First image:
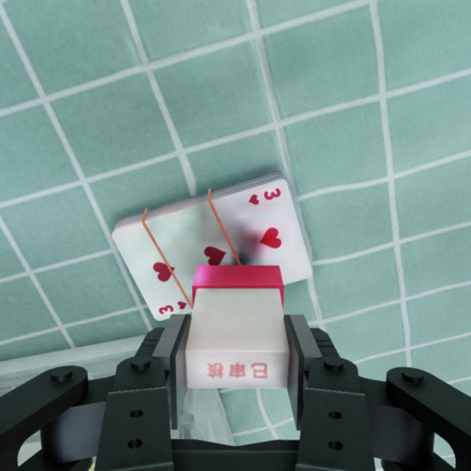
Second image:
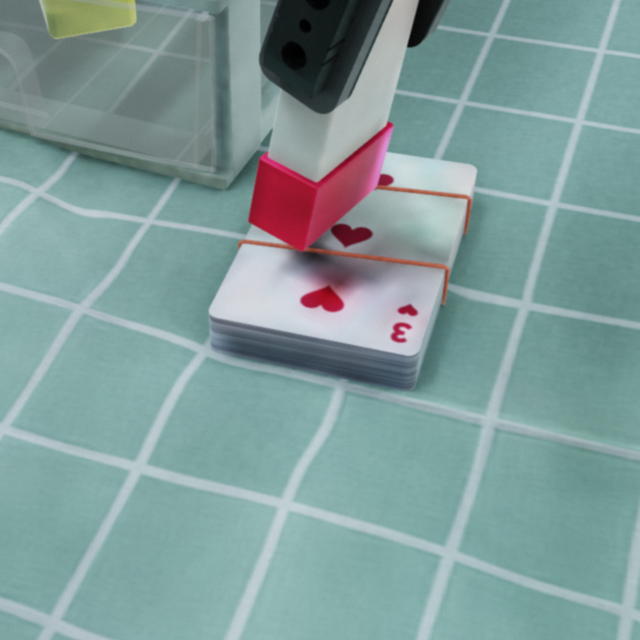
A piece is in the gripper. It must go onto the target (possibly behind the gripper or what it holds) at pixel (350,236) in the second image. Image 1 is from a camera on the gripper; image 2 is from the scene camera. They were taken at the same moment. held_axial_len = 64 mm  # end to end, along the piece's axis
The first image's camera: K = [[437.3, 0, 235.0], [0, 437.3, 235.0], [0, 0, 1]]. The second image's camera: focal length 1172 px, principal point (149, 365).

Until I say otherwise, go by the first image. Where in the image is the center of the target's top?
(215, 255)

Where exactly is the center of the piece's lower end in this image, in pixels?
(238, 282)

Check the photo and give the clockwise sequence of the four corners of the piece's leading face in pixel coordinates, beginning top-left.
(196, 264), (279, 264), (278, 299), (197, 299)

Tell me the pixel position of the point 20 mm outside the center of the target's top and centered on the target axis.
(216, 278)

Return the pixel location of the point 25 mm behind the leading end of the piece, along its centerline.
(237, 309)

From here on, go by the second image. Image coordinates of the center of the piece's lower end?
(313, 204)

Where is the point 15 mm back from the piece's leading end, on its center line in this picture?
(324, 159)

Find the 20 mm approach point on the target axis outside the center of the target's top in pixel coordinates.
(353, 177)

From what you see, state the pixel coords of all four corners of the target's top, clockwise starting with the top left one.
(292, 137), (481, 165), (422, 359), (202, 315)

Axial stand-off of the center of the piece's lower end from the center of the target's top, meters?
0.0147 m

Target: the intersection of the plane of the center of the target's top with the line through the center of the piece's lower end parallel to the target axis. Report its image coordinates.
(312, 247)

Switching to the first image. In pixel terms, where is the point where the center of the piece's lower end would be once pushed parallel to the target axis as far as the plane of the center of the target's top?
(236, 265)

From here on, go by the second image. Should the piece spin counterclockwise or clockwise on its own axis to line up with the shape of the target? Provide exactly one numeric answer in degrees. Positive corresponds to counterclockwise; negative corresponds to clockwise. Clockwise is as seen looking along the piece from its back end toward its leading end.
18

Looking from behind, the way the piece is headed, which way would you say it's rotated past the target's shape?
Clockwise.

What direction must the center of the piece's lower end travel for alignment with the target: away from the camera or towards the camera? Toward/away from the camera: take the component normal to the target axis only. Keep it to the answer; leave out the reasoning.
Away

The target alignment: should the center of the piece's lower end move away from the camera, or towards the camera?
Away

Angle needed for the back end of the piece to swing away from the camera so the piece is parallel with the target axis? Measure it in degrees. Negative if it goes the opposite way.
1

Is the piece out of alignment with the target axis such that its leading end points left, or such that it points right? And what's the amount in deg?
9° left

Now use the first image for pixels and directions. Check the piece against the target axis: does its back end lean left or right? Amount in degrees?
3° left
